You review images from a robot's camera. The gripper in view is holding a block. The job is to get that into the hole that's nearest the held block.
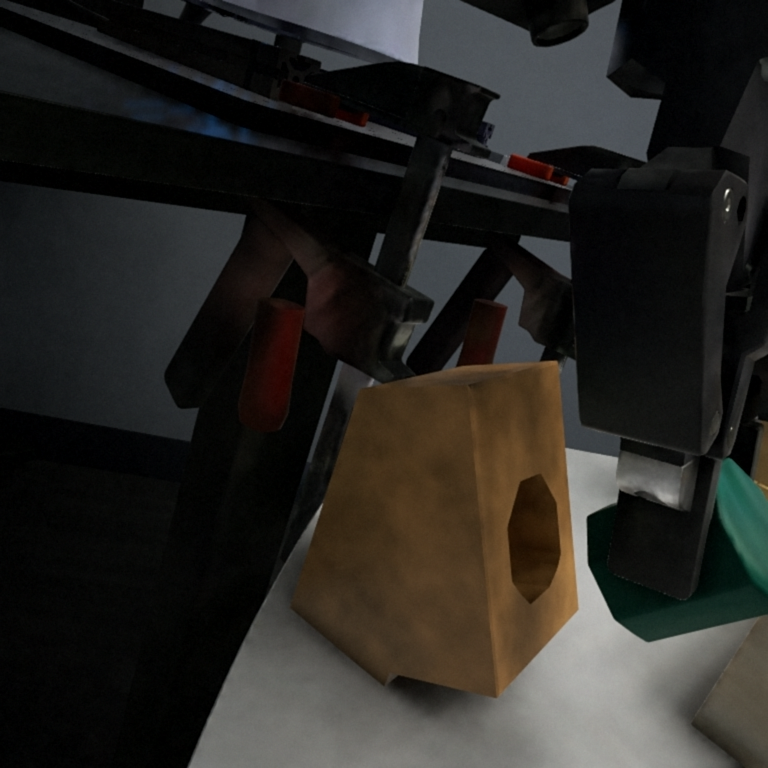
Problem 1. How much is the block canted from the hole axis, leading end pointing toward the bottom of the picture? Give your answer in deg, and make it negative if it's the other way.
21

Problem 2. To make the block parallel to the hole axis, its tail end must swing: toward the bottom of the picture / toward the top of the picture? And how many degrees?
21 degrees down

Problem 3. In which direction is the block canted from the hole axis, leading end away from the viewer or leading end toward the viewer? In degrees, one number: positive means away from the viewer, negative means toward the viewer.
13

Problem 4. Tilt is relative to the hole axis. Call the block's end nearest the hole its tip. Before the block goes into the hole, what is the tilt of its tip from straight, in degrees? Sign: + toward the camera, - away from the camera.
-13°

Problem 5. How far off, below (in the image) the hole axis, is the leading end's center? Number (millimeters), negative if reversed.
8

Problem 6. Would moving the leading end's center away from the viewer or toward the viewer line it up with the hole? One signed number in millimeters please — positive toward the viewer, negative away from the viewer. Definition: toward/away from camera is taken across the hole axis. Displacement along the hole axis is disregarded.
0
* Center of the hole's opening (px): [536, 536]
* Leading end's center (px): [625, 571]
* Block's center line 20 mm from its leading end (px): [686, 552]
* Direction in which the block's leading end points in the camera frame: [-0.66, 0.43, 0.62]
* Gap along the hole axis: 29 mm
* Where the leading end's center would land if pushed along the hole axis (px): [534, 560]
